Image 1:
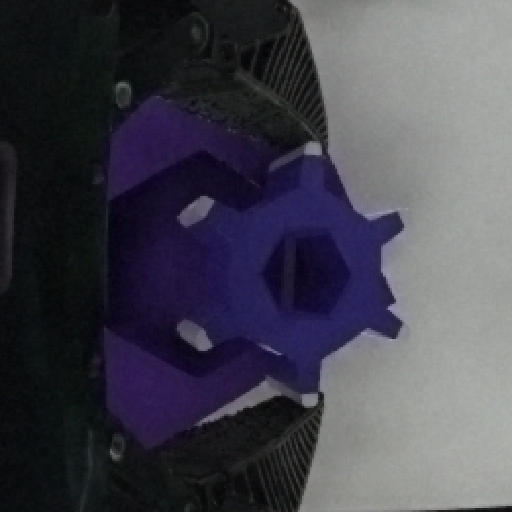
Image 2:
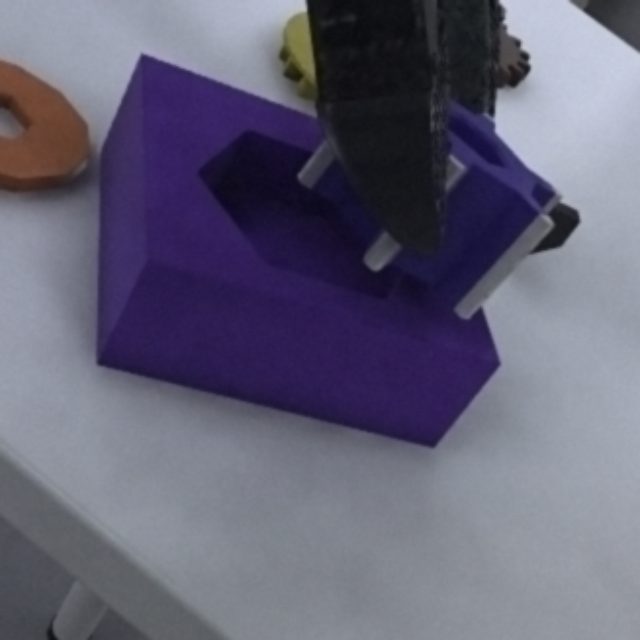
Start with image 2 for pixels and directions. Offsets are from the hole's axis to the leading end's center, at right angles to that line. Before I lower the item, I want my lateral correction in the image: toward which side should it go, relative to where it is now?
The left.
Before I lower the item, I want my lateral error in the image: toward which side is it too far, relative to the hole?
The right.
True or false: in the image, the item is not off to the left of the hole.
True
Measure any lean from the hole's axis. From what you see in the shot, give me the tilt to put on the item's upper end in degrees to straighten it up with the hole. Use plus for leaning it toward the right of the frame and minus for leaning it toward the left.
-7°
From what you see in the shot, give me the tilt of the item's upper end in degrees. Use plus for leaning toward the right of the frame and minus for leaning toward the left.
7°
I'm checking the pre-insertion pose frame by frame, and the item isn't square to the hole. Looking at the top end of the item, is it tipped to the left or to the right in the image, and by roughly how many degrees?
To the right, about 7°
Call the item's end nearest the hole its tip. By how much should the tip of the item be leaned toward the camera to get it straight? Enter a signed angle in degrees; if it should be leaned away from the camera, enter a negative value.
-10°
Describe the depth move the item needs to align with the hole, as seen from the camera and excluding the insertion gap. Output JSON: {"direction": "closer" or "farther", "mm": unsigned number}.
{"direction": "farther", "mm": 2.0}
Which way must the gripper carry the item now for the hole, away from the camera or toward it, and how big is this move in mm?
Away from the camera, 2.0 mm.
